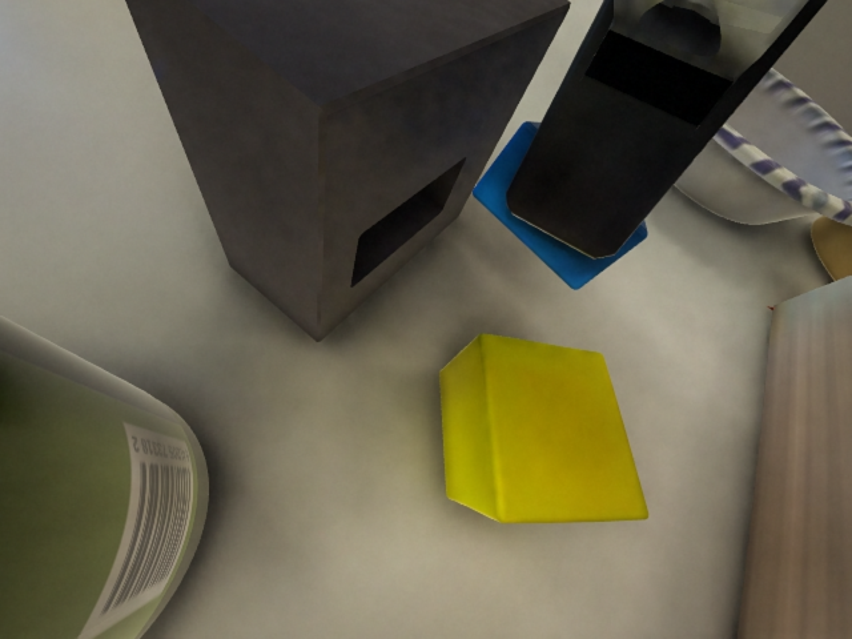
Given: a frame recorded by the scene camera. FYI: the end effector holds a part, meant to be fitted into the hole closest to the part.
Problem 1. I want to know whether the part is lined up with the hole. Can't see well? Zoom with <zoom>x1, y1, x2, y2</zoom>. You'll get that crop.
<zoom>170, 0, 680, 510</zoom>
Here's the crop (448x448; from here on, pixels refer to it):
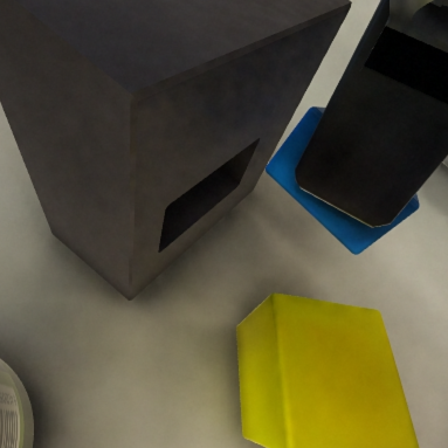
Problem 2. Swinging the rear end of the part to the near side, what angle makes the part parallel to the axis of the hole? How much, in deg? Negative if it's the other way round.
1
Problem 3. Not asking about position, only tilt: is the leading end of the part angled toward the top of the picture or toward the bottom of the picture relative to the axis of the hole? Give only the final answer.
up
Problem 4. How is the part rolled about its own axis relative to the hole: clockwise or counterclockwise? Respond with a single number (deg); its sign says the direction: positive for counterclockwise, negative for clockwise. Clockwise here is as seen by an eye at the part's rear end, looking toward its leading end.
-19
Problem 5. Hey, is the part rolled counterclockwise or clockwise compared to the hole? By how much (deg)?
19° clockwise
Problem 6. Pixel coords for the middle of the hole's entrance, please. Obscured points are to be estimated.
(210, 194)
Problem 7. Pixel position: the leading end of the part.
(304, 134)
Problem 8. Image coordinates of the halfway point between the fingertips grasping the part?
(350, 188)
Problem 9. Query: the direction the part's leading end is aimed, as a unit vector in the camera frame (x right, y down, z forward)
[-0.72, -0.69, 0.02]
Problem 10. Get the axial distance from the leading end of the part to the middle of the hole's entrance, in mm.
9
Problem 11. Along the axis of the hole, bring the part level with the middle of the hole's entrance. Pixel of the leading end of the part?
(276, 112)
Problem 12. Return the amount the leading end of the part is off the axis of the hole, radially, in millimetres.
27
